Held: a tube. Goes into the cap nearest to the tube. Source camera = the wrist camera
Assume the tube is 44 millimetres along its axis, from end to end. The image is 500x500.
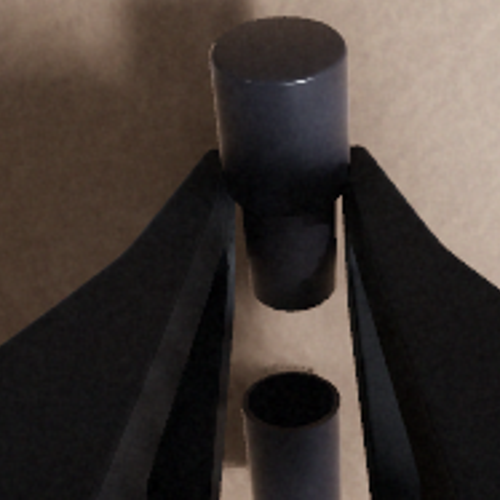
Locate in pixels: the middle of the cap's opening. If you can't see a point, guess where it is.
x=291, y=399

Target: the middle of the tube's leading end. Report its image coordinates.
x=293, y=280

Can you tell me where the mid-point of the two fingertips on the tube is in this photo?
x=287, y=178

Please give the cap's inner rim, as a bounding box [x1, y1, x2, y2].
[247, 374, 334, 427]

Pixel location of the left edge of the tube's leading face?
x=249, y=282

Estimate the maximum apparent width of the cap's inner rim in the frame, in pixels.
87 px

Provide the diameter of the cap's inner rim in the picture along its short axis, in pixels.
53 px

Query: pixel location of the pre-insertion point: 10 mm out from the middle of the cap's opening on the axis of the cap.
x=288, y=360

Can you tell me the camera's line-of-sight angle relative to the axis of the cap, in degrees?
48°

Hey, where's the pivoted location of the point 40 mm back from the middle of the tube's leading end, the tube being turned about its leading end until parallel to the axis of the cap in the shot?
x=282, y=41

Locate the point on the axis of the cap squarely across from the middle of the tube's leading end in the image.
x=283, y=266

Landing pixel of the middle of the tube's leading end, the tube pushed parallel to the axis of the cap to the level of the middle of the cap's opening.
x=300, y=415

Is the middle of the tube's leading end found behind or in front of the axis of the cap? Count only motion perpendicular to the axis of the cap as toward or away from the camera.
In front

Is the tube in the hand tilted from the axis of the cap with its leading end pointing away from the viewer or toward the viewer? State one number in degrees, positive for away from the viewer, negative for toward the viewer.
14

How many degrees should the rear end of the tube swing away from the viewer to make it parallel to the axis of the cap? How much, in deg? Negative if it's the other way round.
14

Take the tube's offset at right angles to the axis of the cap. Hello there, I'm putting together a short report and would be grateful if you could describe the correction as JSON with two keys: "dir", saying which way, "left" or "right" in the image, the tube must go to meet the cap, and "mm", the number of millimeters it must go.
{"dir": "left", "mm": 1.4}

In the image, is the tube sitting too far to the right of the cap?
Yes
